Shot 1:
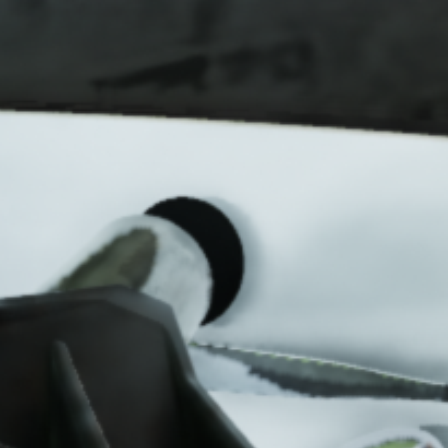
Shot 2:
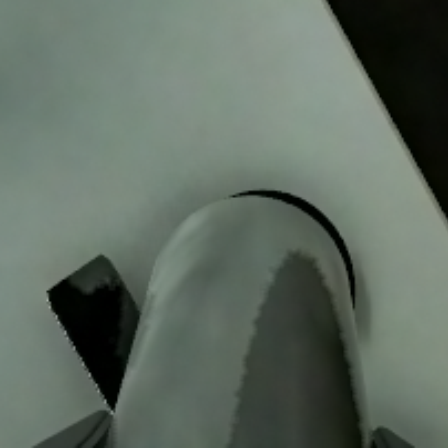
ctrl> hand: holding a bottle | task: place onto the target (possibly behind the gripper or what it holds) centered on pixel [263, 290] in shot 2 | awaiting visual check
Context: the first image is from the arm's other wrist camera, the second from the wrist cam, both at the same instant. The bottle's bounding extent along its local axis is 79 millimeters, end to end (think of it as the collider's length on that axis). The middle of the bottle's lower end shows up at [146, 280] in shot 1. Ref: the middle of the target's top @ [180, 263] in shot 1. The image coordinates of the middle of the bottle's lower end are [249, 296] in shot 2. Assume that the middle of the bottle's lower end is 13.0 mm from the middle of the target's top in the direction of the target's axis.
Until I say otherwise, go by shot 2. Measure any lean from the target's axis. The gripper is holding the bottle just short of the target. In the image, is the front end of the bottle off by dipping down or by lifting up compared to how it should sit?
up

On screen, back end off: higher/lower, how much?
Lower, 18°

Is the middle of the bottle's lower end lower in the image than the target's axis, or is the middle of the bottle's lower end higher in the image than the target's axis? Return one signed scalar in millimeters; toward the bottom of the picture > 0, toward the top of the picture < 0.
-0.1

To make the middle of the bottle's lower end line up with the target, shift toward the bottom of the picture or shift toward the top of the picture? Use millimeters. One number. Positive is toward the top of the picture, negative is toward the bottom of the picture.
-0.1

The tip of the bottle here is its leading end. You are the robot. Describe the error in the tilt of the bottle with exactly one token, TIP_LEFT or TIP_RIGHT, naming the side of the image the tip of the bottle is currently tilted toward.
TIP_RIGHT

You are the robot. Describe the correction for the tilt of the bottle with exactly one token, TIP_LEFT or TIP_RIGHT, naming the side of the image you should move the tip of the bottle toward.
TIP_LEFT
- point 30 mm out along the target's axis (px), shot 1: [121, 264]
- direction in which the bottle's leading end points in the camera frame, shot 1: [0.18, -0.34, 0.92]
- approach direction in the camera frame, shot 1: [0.34, 0.00, 0.94]
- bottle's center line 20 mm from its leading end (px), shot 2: [246, 354]
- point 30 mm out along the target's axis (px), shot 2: [302, 305]
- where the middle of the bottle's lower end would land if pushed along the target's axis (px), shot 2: [235, 290]
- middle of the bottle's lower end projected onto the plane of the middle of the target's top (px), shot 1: [170, 278]

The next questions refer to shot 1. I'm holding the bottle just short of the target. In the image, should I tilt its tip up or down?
Down

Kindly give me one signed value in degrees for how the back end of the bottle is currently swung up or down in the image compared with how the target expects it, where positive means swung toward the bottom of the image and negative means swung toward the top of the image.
+20°

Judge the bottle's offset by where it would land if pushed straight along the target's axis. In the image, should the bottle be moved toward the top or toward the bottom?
Top

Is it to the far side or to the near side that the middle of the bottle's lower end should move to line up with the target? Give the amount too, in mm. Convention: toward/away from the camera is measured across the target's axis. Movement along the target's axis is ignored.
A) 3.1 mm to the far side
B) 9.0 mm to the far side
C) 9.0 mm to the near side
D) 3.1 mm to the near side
D

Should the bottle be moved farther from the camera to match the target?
No
